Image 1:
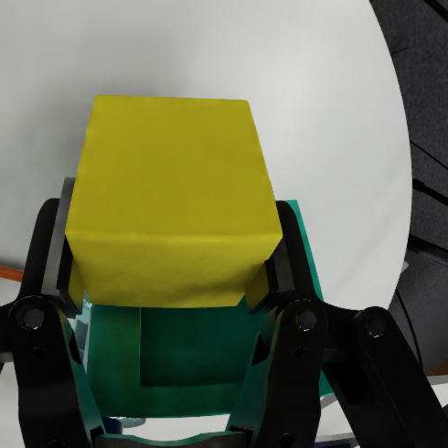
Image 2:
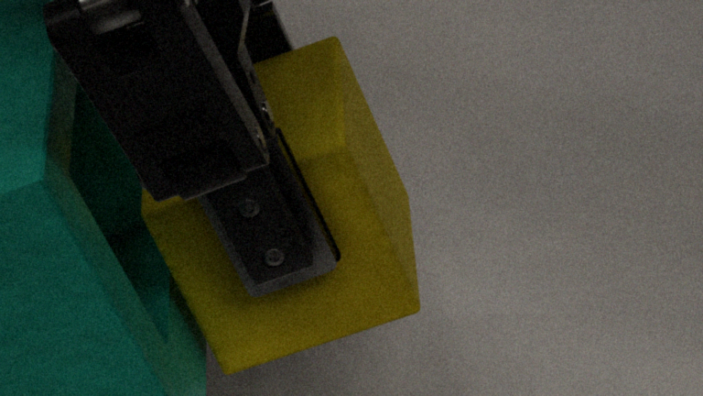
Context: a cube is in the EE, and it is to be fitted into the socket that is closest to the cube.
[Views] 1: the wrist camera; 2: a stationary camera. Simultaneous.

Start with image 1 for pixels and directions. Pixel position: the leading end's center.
(164, 244)

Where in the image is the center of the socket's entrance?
(214, 313)

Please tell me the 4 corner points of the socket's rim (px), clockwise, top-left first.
(141, 249), (271, 246), (293, 373), (138, 386)

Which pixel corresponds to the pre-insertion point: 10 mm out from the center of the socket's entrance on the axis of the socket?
(219, 305)

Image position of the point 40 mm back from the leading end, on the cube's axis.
(171, 177)

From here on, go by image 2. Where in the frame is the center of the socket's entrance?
(123, 197)

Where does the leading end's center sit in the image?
(184, 237)

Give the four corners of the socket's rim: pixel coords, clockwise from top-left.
(79, 51), (171, 219), (167, 347), (68, 173)

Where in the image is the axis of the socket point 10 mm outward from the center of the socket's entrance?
(163, 183)

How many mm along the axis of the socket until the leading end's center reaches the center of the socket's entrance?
3 mm

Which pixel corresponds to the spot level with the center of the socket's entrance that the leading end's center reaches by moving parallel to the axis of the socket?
(172, 242)

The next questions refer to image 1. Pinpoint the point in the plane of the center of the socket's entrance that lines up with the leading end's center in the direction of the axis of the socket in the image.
(164, 248)

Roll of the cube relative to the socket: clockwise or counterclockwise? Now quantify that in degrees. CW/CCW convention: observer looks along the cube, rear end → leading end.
clockwise, 1°

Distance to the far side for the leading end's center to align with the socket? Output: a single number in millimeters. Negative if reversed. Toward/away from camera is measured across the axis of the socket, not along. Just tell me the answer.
-20

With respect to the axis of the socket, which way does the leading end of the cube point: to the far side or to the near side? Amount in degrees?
near side, 1°

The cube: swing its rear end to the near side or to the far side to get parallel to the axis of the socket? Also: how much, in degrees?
near side, 1°

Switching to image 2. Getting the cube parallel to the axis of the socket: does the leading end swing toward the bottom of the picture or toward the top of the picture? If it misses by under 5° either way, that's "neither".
neither
